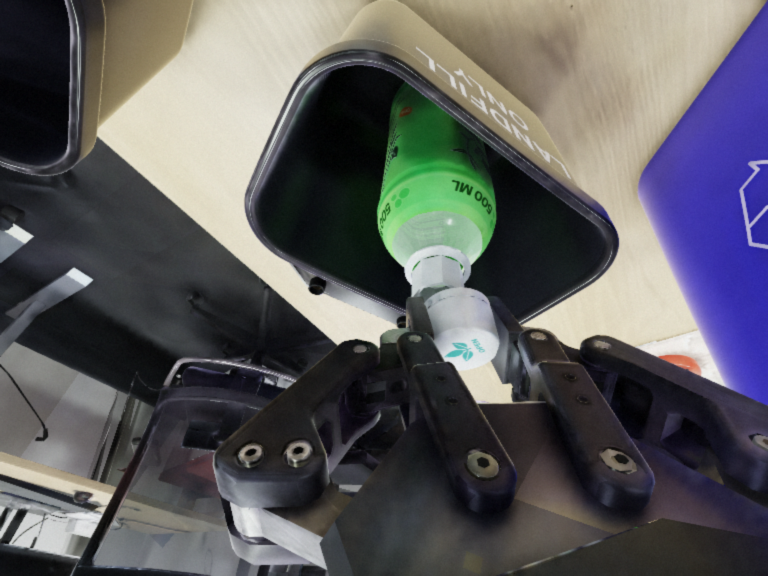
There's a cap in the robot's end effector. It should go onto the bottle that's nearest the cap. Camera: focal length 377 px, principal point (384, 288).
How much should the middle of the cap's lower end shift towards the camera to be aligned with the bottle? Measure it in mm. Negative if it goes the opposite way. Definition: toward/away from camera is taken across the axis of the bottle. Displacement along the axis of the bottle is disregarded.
-3
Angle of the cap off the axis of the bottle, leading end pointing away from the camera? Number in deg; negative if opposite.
1
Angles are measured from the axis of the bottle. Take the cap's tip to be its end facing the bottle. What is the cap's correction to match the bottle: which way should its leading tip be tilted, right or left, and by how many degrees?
Right, 5 degrees
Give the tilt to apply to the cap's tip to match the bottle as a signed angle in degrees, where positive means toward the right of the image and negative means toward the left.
+5°
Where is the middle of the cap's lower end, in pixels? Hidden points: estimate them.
(454, 311)
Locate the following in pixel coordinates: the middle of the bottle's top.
(438, 300)
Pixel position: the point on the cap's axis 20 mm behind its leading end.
(462, 349)
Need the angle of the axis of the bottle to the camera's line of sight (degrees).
49°
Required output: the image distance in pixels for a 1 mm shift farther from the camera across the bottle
1.4
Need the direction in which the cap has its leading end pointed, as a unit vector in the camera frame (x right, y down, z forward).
[-0.02, -0.71, 0.70]
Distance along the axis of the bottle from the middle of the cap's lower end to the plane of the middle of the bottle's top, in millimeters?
9 mm
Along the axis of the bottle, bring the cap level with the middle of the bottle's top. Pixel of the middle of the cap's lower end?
(453, 295)
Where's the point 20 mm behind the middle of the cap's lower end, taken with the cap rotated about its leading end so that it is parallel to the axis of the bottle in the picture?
(457, 350)
